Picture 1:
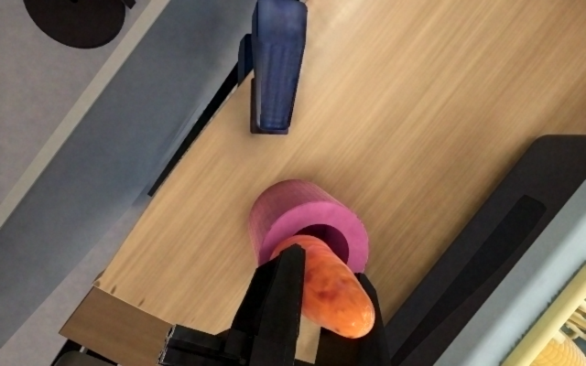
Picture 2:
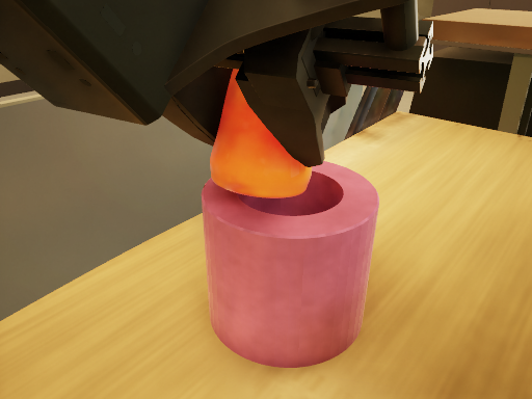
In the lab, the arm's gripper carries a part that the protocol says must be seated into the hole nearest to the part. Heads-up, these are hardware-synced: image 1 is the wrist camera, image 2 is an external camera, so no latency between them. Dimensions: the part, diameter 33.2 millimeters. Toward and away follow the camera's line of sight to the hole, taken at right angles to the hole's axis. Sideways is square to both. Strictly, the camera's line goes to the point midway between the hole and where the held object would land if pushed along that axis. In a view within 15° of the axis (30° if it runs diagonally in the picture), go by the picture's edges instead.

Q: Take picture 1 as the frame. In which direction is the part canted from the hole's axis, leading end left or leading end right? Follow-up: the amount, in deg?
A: 10° left

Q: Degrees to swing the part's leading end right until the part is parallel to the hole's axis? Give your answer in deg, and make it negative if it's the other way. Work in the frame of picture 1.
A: 10

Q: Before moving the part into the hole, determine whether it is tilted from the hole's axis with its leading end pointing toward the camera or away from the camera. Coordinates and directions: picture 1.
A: Away

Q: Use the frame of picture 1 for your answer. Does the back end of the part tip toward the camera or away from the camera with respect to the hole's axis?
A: Toward
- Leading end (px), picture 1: (297, 265)
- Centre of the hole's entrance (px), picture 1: (316, 257)
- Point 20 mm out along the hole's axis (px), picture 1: (330, 277)
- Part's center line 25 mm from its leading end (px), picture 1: (319, 284)
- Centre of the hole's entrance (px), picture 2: (289, 189)
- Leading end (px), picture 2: (258, 185)
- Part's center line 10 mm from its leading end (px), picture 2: (262, 155)
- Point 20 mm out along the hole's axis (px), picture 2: (291, 132)
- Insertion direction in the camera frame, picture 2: [-0.01, 0.89, 0.46]
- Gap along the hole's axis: 2.6 mm
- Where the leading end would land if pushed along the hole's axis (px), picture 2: (258, 192)
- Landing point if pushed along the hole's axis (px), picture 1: (296, 263)

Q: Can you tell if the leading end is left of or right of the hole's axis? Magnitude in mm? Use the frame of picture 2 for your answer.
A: 10.4 mm left
